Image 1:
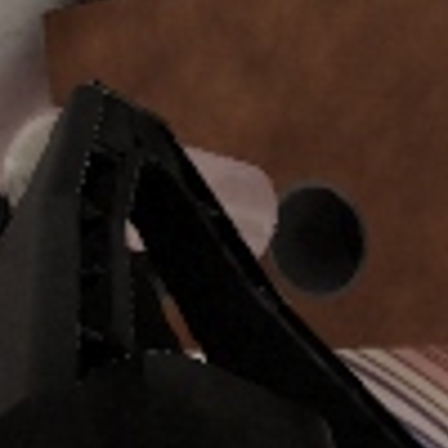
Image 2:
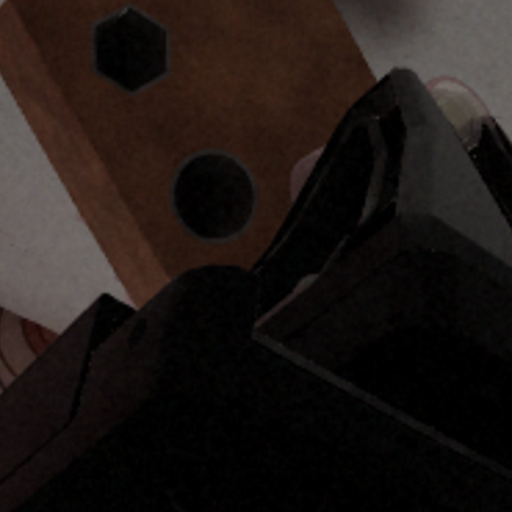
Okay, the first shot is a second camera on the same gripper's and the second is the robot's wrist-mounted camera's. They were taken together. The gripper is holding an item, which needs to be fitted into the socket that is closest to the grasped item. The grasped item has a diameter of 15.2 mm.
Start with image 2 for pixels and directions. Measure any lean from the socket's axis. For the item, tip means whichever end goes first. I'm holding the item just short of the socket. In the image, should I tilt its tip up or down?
Up
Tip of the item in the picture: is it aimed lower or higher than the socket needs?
lower
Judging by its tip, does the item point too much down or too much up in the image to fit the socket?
down
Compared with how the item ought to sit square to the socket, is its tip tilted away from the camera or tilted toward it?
Toward it
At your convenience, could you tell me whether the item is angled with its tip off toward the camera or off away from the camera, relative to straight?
Toward
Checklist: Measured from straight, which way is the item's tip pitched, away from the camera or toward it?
The tip is pitched 12.6° toward the camera.
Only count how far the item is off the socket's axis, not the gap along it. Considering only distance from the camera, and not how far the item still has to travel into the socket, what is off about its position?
It is too far from the camera
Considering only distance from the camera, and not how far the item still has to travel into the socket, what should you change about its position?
Move it closer to the camera
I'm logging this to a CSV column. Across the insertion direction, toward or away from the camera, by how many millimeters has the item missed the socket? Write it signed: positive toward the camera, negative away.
-7.2
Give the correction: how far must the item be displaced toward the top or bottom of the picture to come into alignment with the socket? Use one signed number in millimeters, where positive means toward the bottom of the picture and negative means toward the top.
-5.5 mm
